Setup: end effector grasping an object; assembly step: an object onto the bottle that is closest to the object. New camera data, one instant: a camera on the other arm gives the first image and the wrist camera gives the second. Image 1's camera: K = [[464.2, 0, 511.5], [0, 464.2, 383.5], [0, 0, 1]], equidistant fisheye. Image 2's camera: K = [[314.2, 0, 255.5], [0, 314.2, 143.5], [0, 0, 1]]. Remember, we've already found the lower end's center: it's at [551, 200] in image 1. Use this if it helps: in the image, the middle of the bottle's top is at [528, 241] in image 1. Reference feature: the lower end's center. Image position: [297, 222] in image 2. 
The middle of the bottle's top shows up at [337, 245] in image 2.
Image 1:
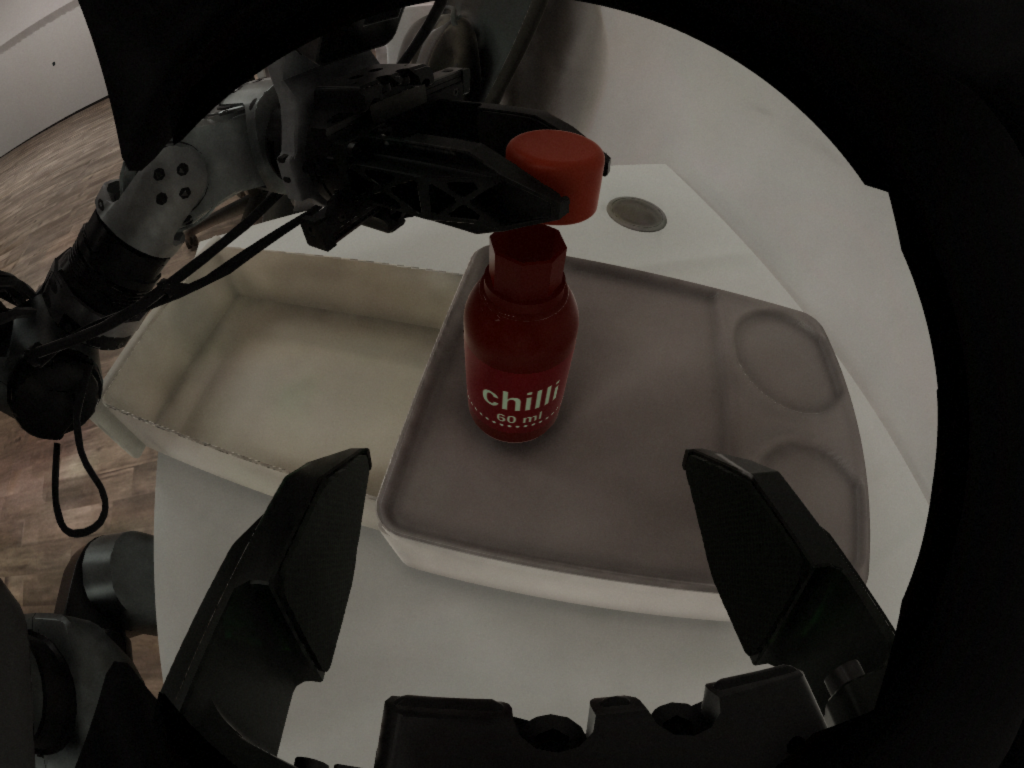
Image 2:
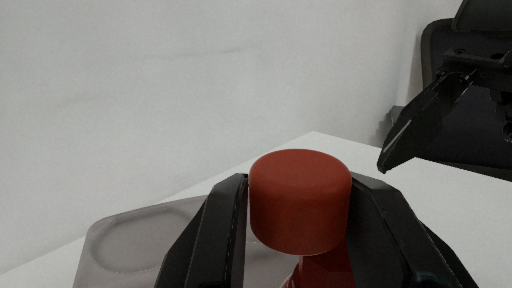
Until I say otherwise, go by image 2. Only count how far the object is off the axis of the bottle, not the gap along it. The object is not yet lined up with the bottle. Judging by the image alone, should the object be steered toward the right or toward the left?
Toward the right
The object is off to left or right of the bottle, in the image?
Left
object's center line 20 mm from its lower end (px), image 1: [556, 145]
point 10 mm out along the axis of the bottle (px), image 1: [530, 216]
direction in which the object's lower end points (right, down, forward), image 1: [-0.03, 0.59, 0.80]
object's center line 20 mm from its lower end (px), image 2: [299, 167]
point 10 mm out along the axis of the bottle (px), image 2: [340, 219]
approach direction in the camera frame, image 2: [0.00, 0.93, 0.38]
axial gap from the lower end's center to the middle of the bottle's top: 9 mm
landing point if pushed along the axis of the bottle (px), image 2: [296, 244]
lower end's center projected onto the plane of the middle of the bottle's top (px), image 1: [548, 222]
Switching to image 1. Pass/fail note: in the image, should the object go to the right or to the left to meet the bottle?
To the left
